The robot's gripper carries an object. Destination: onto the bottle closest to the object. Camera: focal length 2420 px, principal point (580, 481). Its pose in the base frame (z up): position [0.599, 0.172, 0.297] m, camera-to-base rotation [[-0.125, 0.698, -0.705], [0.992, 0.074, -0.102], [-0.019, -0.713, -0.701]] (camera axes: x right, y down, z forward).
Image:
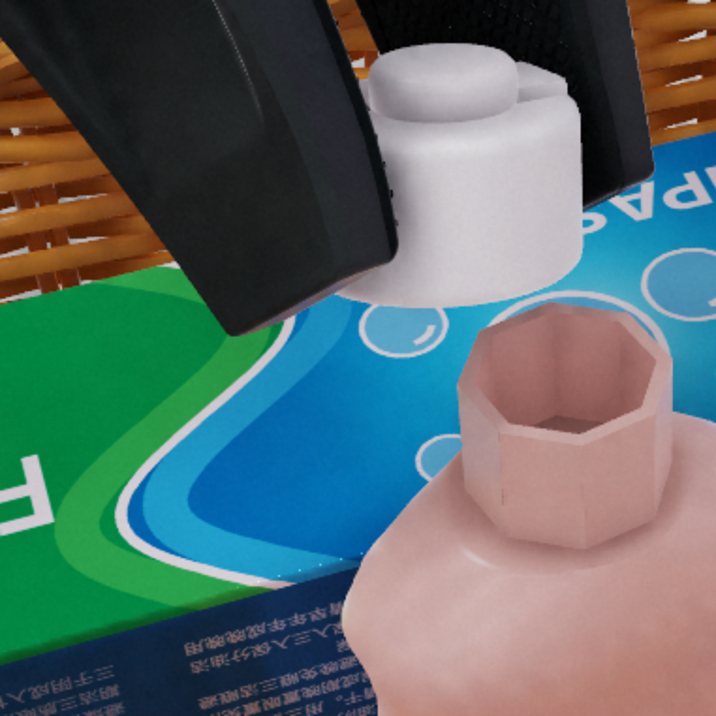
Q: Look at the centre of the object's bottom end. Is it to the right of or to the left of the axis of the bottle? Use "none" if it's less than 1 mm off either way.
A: left
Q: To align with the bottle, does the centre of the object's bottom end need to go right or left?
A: right
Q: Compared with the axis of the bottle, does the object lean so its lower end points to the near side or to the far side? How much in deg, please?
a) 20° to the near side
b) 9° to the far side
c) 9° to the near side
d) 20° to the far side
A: a
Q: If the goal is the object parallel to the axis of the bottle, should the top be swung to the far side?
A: no
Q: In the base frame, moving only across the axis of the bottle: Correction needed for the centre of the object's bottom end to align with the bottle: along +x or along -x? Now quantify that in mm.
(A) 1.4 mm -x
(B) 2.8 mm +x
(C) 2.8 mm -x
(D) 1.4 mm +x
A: A
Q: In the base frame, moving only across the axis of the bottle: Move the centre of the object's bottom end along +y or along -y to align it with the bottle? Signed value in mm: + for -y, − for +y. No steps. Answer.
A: -10.5
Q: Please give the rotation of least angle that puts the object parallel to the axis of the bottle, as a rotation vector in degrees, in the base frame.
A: [-3, 20, 0]
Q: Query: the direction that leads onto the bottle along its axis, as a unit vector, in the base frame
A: [0.00, 0.00, -1.00]
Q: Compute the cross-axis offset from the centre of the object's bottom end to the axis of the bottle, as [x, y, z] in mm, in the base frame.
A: [-1.4, 10.5, 0.0]
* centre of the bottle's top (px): (563, 371)
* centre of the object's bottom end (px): (441, 263)
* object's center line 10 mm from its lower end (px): (436, 155)
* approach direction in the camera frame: [0.02, 0.71, 0.70]
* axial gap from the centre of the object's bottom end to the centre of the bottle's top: 13.3 mm
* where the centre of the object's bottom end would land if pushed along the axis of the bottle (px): (450, 373)
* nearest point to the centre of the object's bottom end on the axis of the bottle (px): (560, 261)
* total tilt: 20°
